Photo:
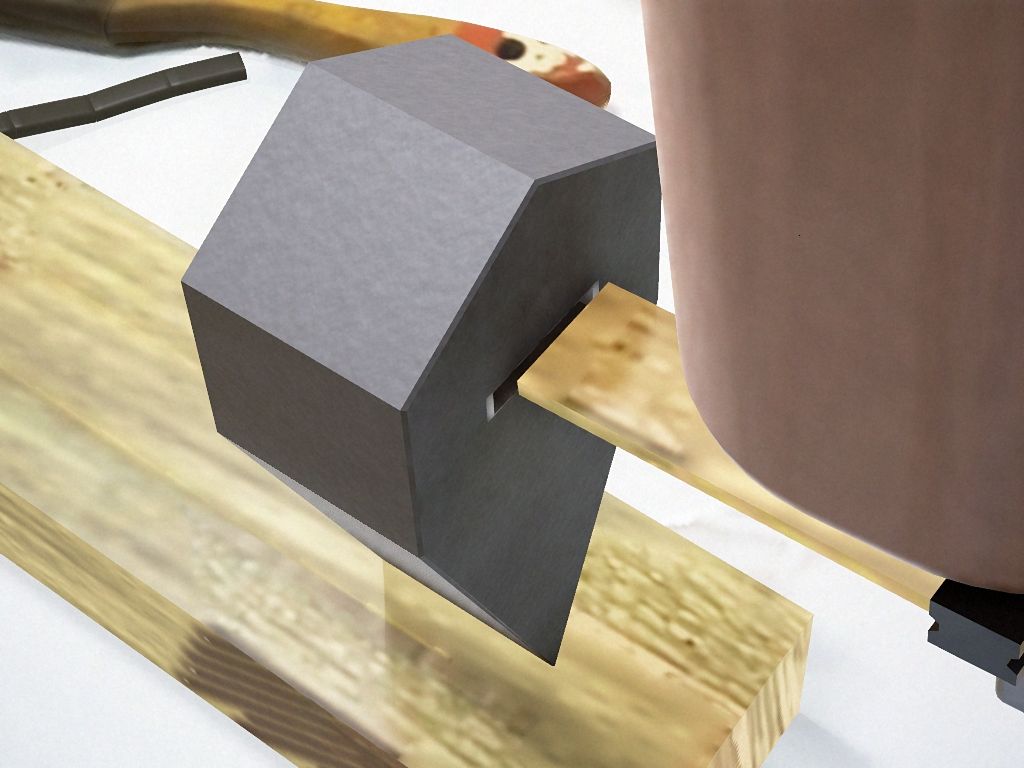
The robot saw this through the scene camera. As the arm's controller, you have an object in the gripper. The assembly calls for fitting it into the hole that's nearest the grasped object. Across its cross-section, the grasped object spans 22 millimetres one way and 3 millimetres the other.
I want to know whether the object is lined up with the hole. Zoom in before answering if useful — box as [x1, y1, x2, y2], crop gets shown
[380, 180, 720, 520]
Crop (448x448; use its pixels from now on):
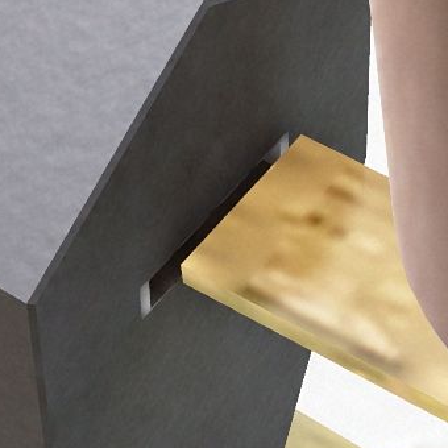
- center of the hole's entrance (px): [216, 223]
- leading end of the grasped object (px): [243, 207]
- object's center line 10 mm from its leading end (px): [318, 246]
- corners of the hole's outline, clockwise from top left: [280, 140], [280, 169], [150, 308], [148, 280]
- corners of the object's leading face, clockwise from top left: [301, 134], [302, 152], [183, 282], [180, 264]
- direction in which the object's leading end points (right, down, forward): [-0.79, -0.42, 0.44]
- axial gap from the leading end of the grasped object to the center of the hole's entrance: 2.2 mm
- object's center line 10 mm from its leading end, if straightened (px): [319, 249]
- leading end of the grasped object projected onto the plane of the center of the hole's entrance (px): [226, 198]
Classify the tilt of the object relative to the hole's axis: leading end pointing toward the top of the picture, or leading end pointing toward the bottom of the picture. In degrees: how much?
1.7 degrees down
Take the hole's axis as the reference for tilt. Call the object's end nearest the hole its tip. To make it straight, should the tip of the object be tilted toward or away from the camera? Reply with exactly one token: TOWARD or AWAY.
TOWARD
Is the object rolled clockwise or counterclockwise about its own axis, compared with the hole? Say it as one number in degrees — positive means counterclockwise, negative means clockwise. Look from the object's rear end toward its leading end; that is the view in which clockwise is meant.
0.8
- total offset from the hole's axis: 3.1 mm
